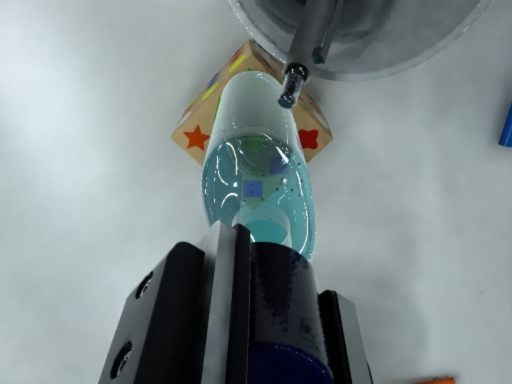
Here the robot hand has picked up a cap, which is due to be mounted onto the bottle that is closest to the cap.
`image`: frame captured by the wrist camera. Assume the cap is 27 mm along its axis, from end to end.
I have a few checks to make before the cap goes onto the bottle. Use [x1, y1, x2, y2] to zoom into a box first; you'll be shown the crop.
[90, 74, 400, 384]
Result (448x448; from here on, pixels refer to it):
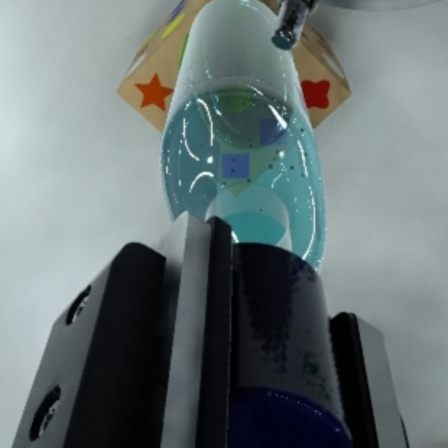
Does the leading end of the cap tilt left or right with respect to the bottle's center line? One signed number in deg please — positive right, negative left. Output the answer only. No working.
0
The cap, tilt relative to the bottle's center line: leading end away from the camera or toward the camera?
toward
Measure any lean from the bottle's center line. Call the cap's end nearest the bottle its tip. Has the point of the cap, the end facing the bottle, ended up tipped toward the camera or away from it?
Toward the camera
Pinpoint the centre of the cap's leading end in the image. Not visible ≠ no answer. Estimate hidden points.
(247, 302)
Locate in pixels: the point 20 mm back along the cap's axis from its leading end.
(248, 416)
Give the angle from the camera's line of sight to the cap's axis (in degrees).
44°
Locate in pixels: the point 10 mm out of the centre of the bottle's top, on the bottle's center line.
(246, 250)
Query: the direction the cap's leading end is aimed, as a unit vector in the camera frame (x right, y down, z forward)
[0.00, -0.54, 0.84]
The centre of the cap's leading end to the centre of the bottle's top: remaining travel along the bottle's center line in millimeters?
23.7 mm
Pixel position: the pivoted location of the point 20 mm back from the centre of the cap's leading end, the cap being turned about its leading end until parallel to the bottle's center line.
(249, 404)
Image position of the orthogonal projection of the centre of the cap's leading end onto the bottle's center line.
(247, 301)
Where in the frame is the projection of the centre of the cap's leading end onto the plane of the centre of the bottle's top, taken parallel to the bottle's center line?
(246, 221)
